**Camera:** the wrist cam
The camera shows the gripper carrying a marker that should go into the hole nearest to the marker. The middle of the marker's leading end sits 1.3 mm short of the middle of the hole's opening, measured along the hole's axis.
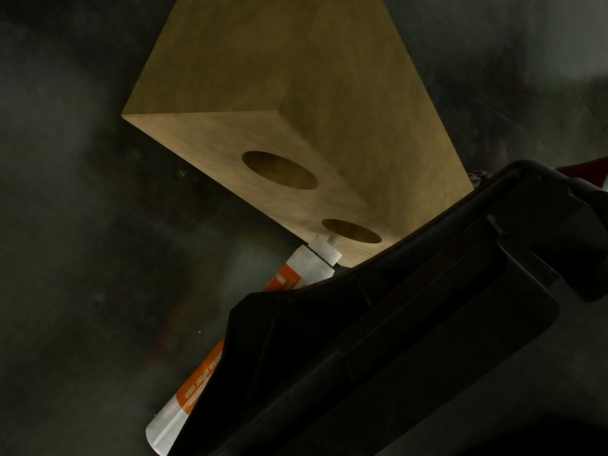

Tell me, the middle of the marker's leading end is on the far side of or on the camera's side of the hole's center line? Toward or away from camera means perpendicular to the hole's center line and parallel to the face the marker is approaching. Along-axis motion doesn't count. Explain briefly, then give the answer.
Leading end at (336, 236), hole at (351, 231)
Gap along the axis ≈ 1.3 mm
Pushed straight in, it lands at (337, 233)
Its miss has a component of 6.3 px away from the camera
Scale that way ≈ 0.65 px/mm
Offset = 6.3 / 0.65 = 9.7 mm
Answer: Far side

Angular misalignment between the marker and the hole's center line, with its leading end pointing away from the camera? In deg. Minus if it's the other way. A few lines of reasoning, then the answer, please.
If it were straight, the marker would be seen about 77° from end-on
It's seen about 86° from end-on
Its rear end leans 86 - 77 = 9° away from the camera, so its leading end points towards the camera
Answer: -9

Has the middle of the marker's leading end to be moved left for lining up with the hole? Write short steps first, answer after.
Leading end at (336, 236), hole at (351, 231)
Gap along the axis ≈ 1.3 mm
Pushed straight in, it lands at (337, 233)
Its miss has a component of 12.6 px left
Scale that way ≈ 2.7 px/mm
Offset = 12.6 / 2.7 = 4.7 mm
Answer: No
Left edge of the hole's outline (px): (321, 221)
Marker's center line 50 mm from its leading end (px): (252, 338)
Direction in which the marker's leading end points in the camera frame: [0.64, -0.77, 0.03]
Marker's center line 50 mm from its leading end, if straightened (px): (292, 365)
